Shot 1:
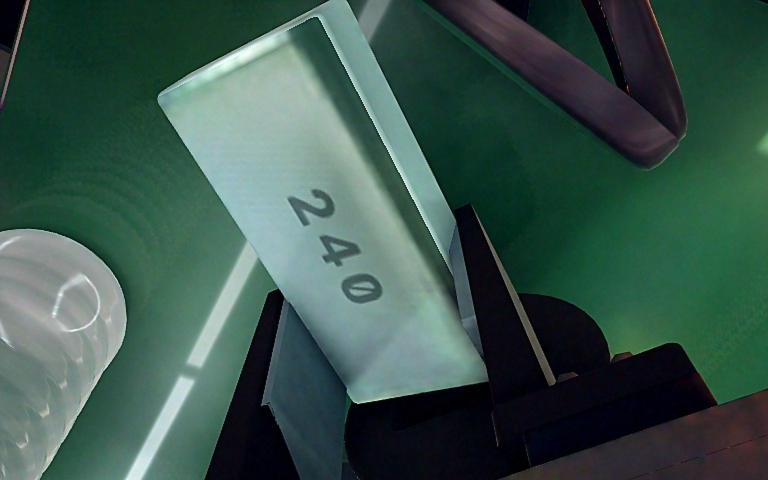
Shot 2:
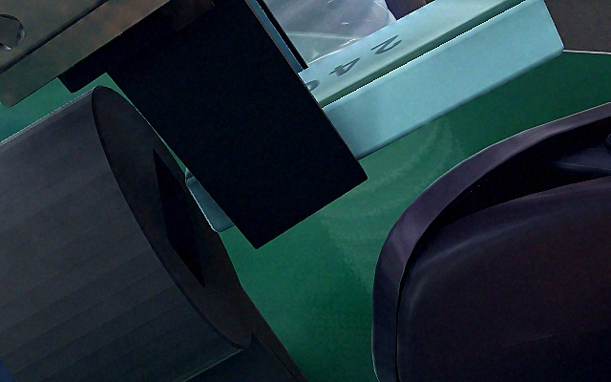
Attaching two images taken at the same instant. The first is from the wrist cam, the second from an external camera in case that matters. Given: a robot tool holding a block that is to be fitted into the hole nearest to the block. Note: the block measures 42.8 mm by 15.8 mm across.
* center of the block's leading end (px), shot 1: (433, 373)
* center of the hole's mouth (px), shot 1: (467, 383)
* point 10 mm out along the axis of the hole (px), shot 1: (452, 355)
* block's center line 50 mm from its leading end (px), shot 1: (339, 209)
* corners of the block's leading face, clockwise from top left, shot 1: (371, 366), (516, 337), (508, 381), (353, 407)
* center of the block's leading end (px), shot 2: (199, 181)
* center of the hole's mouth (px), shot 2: (177, 214)
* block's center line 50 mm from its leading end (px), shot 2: (380, 85)
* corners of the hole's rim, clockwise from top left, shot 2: (151, 145), (185, 191), (206, 291), (168, 242)
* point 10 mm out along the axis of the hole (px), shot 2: (213, 194)
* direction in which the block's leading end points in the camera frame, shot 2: [-0.88, 0.46, 0.07]
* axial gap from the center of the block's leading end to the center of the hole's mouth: 0.0078 m
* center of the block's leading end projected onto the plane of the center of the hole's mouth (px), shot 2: (171, 196)
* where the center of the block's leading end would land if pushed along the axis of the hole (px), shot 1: (445, 394)

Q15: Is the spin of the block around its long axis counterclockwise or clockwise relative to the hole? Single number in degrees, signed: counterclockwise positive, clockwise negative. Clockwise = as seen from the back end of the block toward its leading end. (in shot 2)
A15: -16

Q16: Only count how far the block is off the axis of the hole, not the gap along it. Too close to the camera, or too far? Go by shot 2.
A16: Too far.

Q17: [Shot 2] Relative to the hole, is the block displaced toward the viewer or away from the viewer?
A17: Away from the viewer

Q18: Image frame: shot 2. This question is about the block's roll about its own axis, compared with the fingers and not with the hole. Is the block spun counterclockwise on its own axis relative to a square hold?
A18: no

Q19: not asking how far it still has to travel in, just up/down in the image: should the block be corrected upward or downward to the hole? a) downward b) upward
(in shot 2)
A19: a

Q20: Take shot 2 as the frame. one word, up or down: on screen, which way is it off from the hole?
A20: up

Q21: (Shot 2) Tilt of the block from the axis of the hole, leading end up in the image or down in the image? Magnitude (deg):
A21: up, 2 degrees

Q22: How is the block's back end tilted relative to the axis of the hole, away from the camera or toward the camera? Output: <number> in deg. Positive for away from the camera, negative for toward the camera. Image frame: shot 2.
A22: 2

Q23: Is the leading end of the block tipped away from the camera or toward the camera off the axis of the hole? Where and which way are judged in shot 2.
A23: toward
